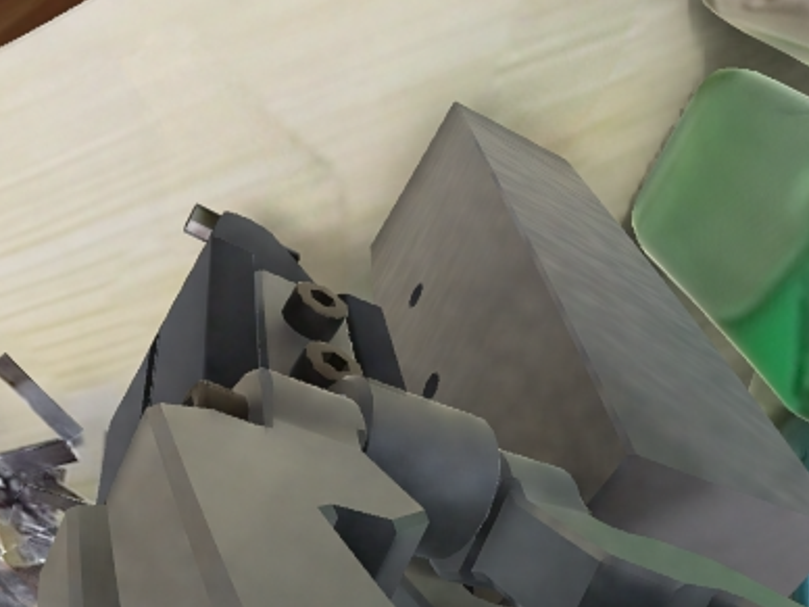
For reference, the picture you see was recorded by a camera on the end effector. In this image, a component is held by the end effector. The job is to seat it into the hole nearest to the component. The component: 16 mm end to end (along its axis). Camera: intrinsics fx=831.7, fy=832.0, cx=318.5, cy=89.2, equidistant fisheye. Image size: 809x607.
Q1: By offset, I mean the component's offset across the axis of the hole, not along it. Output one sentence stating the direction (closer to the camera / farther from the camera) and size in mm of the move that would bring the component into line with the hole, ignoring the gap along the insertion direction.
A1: Move it 4.0 mm farther from the camera.
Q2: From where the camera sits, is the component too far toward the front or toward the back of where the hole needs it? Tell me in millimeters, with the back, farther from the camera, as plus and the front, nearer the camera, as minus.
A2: -4.0 mm
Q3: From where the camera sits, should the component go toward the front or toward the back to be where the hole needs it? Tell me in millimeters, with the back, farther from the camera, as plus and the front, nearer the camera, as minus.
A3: +4.0 mm
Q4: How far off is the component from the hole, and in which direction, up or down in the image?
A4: 7.8 mm up
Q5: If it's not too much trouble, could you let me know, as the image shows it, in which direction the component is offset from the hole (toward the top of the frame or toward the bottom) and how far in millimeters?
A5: Toward the top of the frame, 7.8 mm
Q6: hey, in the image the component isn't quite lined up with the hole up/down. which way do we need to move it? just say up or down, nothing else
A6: down
